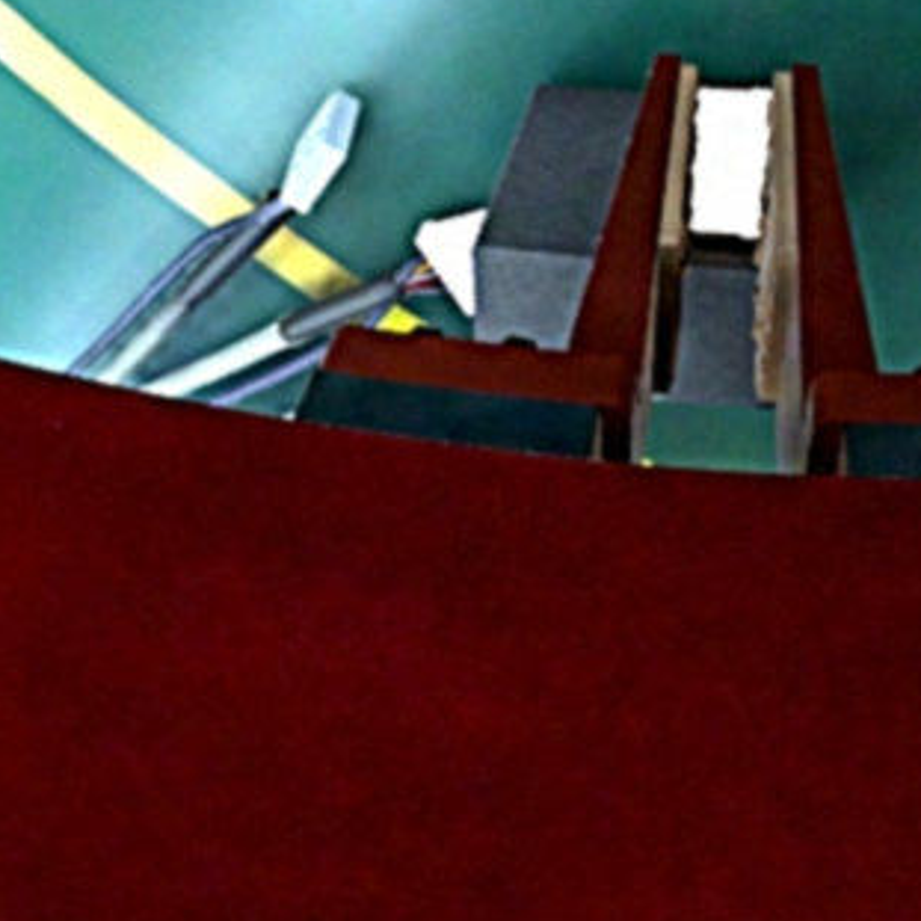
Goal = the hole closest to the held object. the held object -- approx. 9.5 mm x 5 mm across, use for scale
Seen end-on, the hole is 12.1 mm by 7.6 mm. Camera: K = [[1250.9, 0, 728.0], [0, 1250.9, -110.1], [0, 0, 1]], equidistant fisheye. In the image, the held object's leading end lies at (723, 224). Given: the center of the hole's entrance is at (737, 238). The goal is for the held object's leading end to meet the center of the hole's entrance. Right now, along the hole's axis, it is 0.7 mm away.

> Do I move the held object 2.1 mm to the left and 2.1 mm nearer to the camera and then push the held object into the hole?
No. That move goes the wrong way. Tilt the held object's rear end 4 deg further from the camera, pivoting on its leading end. Shift the held object 2.1 mm to the right and 2.1 mm nearer to the camera. Then push it straight in.
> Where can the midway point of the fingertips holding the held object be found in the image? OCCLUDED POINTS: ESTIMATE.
(730, 139)
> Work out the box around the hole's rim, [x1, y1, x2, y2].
[691, 220, 782, 256]
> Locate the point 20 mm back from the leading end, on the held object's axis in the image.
(734, 100)
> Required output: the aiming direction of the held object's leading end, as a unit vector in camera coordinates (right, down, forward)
[-0.07, 0.93, 0.36]
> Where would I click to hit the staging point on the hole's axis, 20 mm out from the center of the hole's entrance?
(748, 108)
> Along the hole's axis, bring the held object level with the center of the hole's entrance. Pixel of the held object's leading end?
(723, 229)
